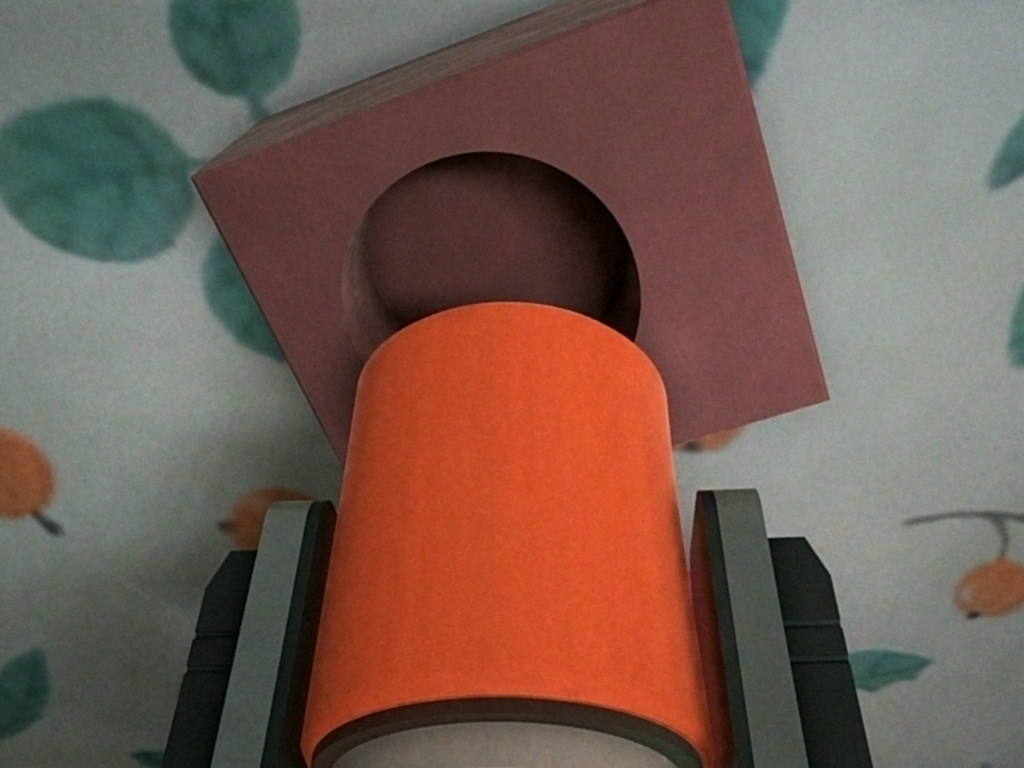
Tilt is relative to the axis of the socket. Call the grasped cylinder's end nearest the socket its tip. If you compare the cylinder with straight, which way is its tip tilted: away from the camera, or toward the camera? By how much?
Toward the camera, 24.1 degrees
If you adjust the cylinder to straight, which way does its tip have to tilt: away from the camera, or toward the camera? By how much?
Away from the camera, 24.1 degrees
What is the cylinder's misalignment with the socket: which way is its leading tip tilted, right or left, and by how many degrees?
Left, 2.3 degrees
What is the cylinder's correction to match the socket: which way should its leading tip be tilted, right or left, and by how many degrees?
Right, 2.3 degrees
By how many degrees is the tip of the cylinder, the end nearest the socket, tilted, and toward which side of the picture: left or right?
2.3° to the left
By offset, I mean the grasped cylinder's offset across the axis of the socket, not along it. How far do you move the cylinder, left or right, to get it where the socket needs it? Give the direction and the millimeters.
4 mm left
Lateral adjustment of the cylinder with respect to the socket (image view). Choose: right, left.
Left
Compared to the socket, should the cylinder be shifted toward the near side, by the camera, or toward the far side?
Toward the near side, 10 mm.
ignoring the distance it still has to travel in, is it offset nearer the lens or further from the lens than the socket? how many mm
further from the lens, 10 mm
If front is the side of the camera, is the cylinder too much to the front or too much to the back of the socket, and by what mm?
Too much to the back, 10 mm.
